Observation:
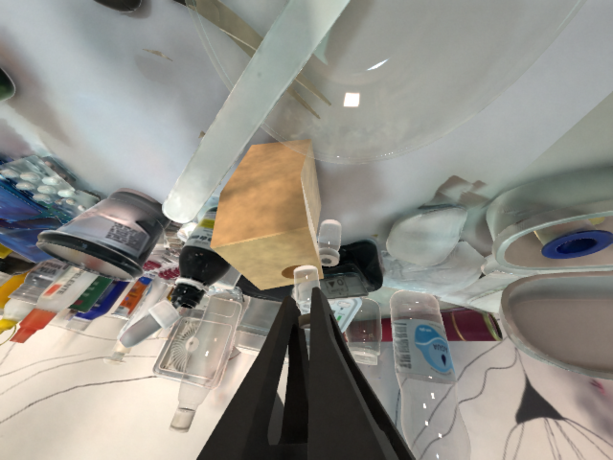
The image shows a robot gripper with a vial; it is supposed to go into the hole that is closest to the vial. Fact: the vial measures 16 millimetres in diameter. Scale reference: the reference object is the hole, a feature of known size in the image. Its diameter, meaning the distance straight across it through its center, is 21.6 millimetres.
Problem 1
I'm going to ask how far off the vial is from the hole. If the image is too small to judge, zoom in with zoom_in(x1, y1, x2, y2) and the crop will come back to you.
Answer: zoom_in(250, 230, 350, 330)
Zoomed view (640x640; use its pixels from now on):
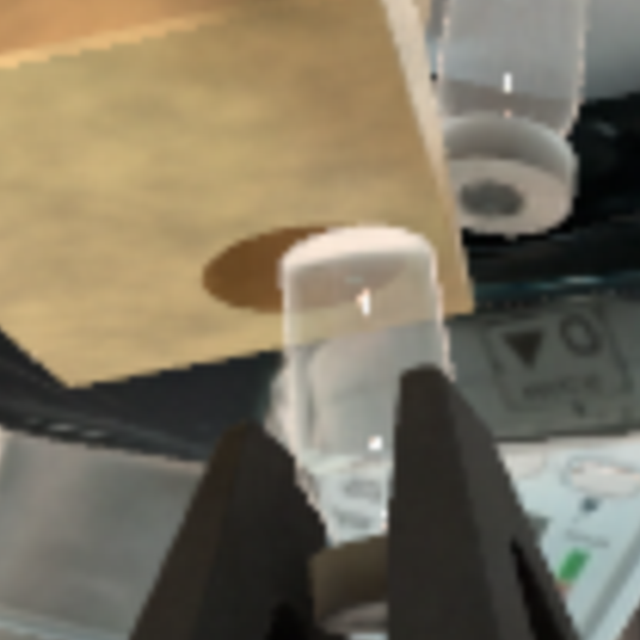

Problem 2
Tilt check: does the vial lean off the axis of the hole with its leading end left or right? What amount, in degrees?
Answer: right, 1 degree
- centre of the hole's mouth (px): (304, 271)
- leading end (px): (357, 262)
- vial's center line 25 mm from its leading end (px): (384, 508)
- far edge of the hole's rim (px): (310, 310)
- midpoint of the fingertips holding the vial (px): (355, 422)
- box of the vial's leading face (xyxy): [281, 226, 432, 295]
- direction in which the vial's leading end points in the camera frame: [-0.11, -0.79, 0.60]
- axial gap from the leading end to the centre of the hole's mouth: 0.5 mm
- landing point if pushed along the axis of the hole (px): (356, 257)
